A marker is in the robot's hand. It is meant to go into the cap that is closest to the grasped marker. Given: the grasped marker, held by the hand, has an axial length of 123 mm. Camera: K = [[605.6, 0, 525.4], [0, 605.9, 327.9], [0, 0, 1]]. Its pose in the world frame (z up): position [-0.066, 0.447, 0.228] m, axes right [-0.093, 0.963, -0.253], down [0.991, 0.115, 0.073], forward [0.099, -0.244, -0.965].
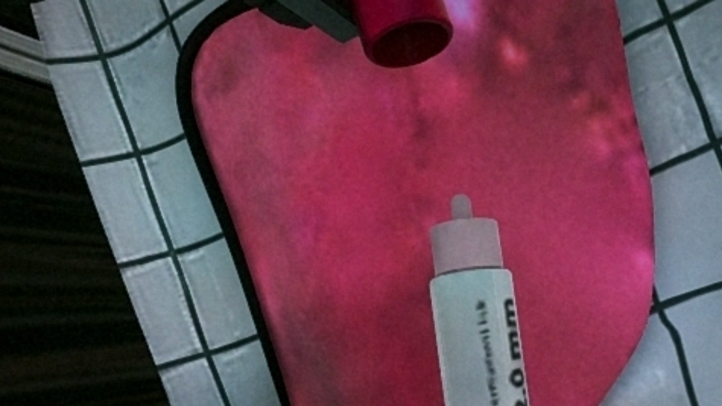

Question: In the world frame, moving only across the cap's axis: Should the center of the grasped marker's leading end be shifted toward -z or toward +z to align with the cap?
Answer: +z

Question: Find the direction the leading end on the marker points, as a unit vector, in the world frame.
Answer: [-0.96, -0.25, -0.08]

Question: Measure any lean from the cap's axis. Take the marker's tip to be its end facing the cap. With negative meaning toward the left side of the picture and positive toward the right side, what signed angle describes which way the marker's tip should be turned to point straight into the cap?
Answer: -10°

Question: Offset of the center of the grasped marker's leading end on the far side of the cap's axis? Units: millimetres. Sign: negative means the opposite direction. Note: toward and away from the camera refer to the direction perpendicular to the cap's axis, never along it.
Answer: +4.5

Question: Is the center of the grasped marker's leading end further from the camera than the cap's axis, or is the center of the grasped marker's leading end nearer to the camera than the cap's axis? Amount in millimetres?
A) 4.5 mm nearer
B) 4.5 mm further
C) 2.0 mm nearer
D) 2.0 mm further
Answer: B

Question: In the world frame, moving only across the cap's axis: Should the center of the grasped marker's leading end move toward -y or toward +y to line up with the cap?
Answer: +y

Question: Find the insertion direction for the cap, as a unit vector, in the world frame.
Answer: [-0.91, -0.41, 0.00]

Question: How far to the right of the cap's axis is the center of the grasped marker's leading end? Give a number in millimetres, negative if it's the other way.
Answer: 0.0

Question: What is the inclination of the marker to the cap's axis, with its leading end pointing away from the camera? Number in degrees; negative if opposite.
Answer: +2

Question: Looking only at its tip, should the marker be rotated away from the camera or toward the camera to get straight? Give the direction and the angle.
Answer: Toward the camera, 2°

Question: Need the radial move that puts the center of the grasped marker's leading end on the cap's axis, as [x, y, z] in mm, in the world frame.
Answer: [-0.5, 1.2, 4.3]
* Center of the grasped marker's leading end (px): [459, 194]
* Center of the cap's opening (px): [410, 45]
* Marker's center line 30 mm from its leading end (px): [481, 355]
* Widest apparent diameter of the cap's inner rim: 78 px
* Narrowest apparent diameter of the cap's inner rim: 40 px
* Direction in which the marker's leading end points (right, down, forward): [-0.14, -0.99, 0.04]

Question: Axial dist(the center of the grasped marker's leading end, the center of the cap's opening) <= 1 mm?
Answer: No
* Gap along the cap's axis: 26.7 mm
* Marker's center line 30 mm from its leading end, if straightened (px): [510, 349]
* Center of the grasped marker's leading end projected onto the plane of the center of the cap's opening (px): [414, 56]
